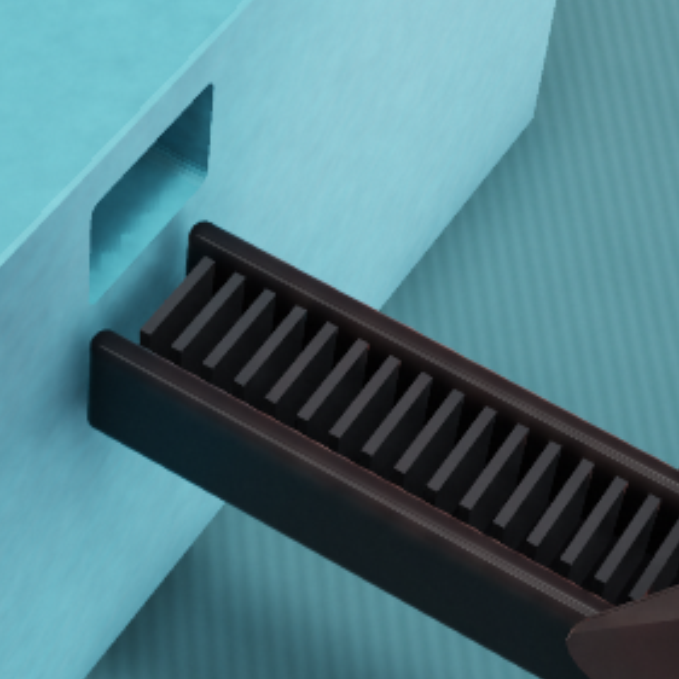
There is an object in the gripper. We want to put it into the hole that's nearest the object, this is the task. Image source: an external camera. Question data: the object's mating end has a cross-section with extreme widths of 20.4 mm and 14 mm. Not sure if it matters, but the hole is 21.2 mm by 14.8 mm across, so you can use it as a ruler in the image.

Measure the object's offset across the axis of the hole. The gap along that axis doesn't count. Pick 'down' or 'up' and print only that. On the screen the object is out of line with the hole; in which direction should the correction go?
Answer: up
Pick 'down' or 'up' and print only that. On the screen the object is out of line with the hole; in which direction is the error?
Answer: down
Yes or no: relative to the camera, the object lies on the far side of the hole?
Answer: Yes
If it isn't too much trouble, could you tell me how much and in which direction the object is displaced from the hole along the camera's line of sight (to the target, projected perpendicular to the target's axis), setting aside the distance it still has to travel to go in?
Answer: 9.5 mm away from the camera
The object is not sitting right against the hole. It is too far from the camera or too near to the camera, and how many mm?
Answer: Too far from the camera, by 9.5 mm.
